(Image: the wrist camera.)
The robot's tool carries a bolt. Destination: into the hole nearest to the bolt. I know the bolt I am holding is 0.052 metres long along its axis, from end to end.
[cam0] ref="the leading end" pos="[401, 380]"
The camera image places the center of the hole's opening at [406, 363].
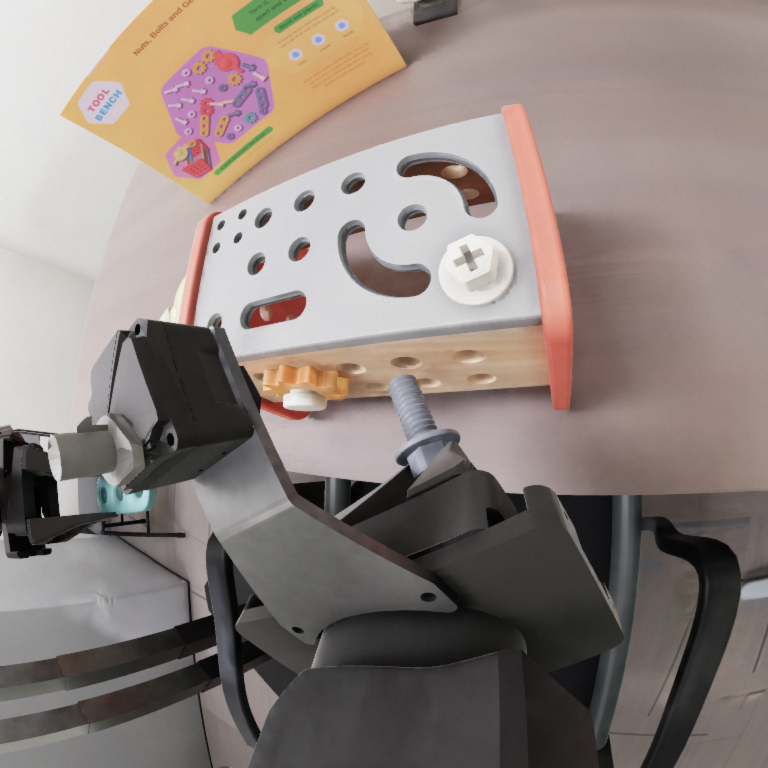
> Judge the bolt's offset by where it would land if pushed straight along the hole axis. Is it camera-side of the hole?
Yes.
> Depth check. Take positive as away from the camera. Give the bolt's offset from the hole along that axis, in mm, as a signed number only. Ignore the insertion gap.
-4
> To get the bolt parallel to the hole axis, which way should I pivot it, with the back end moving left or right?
left
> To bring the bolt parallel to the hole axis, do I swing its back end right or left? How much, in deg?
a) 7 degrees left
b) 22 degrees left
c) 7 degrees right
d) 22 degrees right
b
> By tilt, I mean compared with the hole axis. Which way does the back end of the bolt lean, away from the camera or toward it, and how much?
Toward the camera, 15 degrees.
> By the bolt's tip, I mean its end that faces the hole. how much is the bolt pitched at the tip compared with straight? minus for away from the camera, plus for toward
-15°
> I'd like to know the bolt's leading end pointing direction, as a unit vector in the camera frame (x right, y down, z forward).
[-0.29, -0.80, 0.53]
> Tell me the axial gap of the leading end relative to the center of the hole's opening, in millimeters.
12
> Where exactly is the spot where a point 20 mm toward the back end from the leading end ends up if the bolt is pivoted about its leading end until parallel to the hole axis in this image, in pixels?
[399, 418]
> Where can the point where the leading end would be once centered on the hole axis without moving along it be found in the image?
[405, 383]
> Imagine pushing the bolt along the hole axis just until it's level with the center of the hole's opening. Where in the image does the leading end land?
[403, 360]
